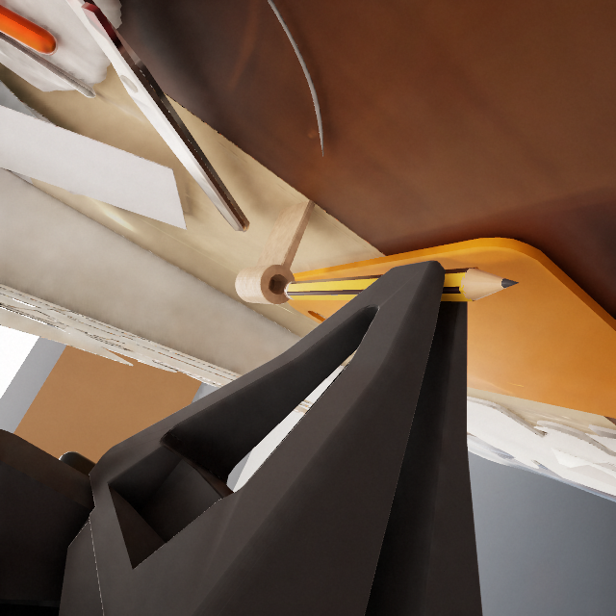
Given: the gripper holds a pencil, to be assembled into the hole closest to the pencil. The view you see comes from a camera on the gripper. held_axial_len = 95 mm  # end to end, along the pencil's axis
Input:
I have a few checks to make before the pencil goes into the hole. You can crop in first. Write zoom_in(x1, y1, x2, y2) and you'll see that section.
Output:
zoom_in(250, 240, 350, 340)
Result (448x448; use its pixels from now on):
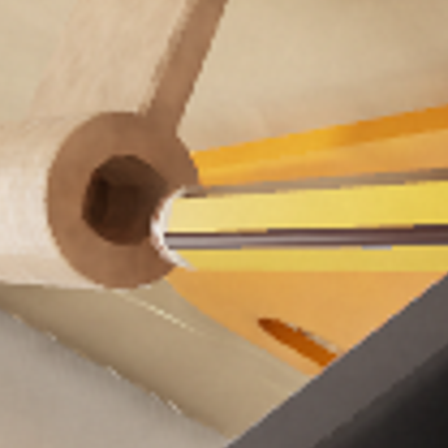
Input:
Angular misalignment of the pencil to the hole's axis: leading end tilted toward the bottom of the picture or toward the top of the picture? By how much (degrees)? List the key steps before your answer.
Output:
Leading end at (181, 228)
30 mm back along its center line: (365, 221)
If it were straight, that would be at (393, 232)
The difference has a component of 10.3 px toward the top of the picture
At about 14.47 px/mm, that's 10.3 / 14.47 = 0.7 mm
Its tail end leans asin(0.7 / 30) = 1° that way, so its leading end points toward the bottom of the picture
Answer: 1° down
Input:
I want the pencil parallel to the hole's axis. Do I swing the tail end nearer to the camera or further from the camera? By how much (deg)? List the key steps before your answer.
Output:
If it were straight, the pencil would be seen about 29° from end-on
It's seen about 25° from end-on
Its tail end leans 29 - 25 = 4° nearer to the camera, so its leading end points further from the camera
Answer: 4° further
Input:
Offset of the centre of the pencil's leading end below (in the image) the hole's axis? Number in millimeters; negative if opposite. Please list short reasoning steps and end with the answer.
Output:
Leading end at (181, 228), hole at (125, 200)
Gap along the axis ≈ 8.6 mm
Pushed straight in, it lands at (132, 227)
Its miss has a component of 26.5 px toward the bottom of the picture
Scale that way ≈ 11.6 px/mm
Offset = 26.5 / 11.6 = 2.3 mm
Answer: 2.3
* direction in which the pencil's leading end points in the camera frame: [-0.46, -0.02, 0.89]
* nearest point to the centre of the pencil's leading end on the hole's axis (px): (173, 200)
